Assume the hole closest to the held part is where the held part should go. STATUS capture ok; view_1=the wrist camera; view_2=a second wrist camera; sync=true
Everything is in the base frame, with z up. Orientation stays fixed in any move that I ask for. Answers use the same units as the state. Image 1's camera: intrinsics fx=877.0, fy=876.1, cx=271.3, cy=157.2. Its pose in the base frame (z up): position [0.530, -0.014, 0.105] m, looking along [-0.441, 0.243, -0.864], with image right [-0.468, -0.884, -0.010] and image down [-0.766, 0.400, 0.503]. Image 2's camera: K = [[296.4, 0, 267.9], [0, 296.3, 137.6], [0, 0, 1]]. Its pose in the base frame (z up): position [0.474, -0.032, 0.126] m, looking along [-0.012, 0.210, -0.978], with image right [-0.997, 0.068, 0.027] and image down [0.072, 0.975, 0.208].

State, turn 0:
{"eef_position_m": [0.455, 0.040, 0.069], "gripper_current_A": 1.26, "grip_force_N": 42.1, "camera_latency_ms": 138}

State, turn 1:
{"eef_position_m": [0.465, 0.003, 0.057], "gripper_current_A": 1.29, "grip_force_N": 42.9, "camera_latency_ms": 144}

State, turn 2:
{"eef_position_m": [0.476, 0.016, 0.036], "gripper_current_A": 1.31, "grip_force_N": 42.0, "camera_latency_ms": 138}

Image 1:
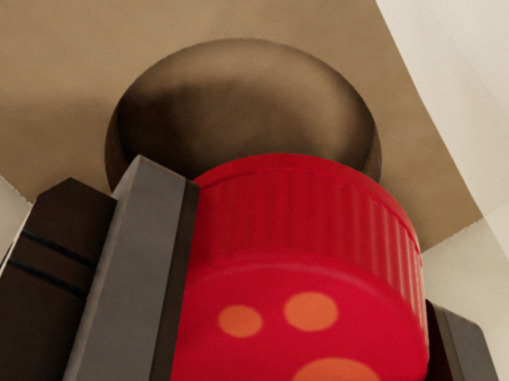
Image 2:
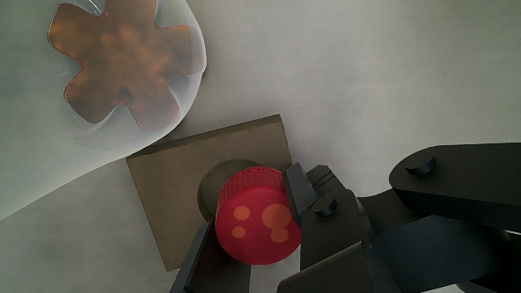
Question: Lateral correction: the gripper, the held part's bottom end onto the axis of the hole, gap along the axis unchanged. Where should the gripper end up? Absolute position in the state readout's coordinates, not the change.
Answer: [0.484, 0.017, 0.036]
